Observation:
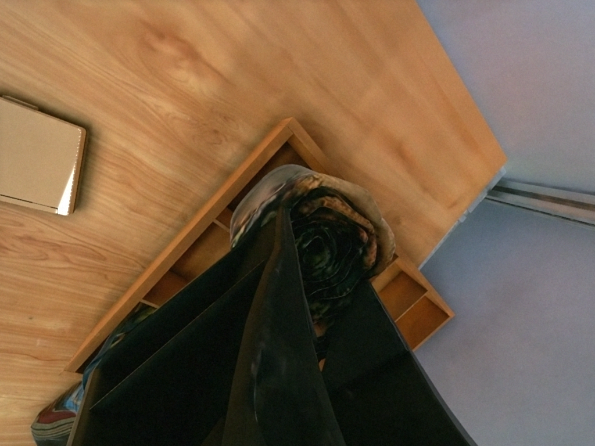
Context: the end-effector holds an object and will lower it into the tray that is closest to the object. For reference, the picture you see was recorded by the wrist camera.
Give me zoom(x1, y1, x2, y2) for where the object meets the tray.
zoom(100, 60, 350, 310)
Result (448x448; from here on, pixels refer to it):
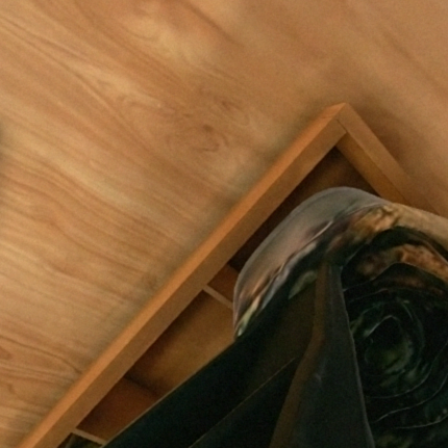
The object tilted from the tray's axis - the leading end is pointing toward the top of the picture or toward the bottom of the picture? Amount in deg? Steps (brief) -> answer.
Leading end at [341, 292]
50 mm back along its center line: [381, 349]
If it were straight, that would be at [380, 352]
The difference has a component of 2.3 px toward the top of the picture
At about 2.7 px/mm, that's 2.3 / 2.7 = 0.9 mm
Its back end leans asin(0.9 / 50) = 1° that way, so its leading end points toward the bottom of the picture
So: Down, 1°
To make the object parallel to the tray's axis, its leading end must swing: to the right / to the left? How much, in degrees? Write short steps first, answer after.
Leading end at [341, 292]
50 mm back along its center line: [381, 349]
If it were straight, that would be at [380, 352]
The difference has a component of 0.5 px to the right
At about 3.01 px/mm, that's 0.5 / 3.01 = 0.2 mm
Its back end leans asin(0.2 / 50) = 0° that way
So: 0°
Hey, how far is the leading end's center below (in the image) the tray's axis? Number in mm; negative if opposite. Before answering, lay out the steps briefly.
Leading end at [341, 292], tray at [345, 273]
Gap along the axis ≈ 3.1 mm
Pushed straight in, it lands at [339, 289]
Its miss has a component of 15.3 px toward the bottom of the picture
Scale that way ≈ 2.1 px/mm
Offset = 15.3 / 2.1 = 7.3 mm
So: 7.3
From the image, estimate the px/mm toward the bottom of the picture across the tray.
2.1
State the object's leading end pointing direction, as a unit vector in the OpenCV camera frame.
[-0.29, -0.36, 0.89]
